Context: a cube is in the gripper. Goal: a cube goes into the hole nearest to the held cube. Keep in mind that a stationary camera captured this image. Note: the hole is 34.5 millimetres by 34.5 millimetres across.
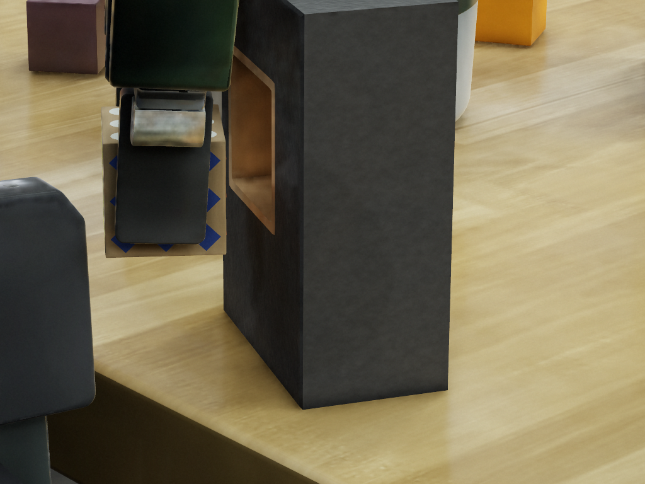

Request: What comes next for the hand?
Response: Tilt the cube's tail end 4° toward the bottom of the picture and 12° toward the viewer, pivoting on its leading end. Shift the cube 9.7 mm toward the top of the picture and 7.7 mm away from the viewer. Then guide it straight in.
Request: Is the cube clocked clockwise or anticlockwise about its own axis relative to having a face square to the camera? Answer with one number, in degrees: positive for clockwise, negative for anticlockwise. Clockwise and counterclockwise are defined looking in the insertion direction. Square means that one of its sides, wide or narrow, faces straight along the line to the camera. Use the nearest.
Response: 19
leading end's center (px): (223, 178)
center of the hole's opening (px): (250, 136)
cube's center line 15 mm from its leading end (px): (162, 179)
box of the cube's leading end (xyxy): [219, 103, 227, 255]
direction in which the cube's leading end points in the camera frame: [0.99, -0.03, 0.10]
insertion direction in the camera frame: [0.95, -0.11, 0.30]
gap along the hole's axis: 10.5 mm
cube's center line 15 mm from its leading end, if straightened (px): (164, 184)
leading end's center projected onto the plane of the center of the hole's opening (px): (263, 174)
